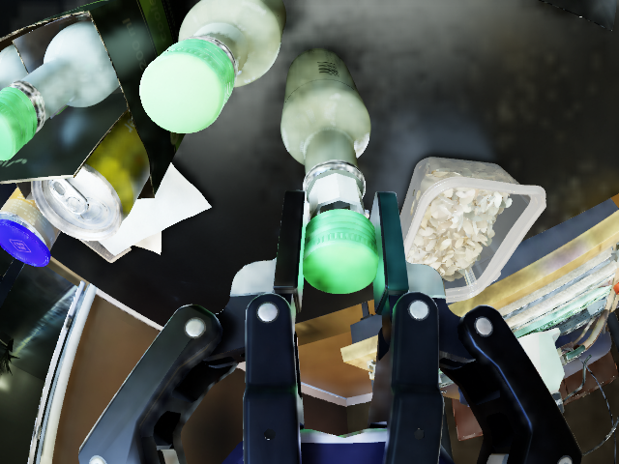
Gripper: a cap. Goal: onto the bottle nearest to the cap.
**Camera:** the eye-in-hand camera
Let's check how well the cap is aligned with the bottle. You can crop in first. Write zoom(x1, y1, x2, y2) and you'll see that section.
zoom(270, 150, 410, 290)
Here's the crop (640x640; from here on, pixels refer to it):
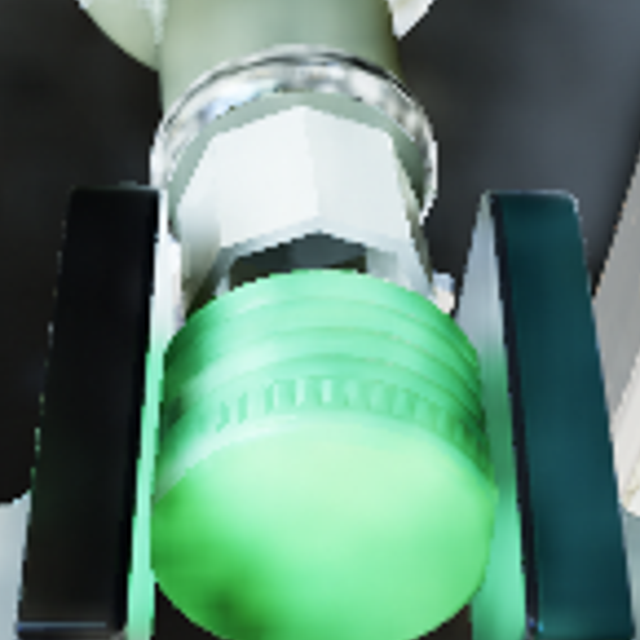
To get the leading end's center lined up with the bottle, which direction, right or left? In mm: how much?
0 mm
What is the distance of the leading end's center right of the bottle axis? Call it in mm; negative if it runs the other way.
0
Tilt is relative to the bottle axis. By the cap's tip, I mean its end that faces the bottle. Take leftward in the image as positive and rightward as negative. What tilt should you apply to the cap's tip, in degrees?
3°
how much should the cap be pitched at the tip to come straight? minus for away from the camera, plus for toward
+7°
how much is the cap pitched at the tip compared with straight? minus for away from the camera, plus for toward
-7°
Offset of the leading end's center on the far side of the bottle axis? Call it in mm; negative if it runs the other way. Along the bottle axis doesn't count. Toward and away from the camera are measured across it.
2
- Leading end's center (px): (318,391)
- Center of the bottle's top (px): (311,314)
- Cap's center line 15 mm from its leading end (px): (323,533)
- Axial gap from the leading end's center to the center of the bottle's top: 7 mm
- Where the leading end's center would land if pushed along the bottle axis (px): (310,331)
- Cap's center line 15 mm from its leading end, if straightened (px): (336,547)
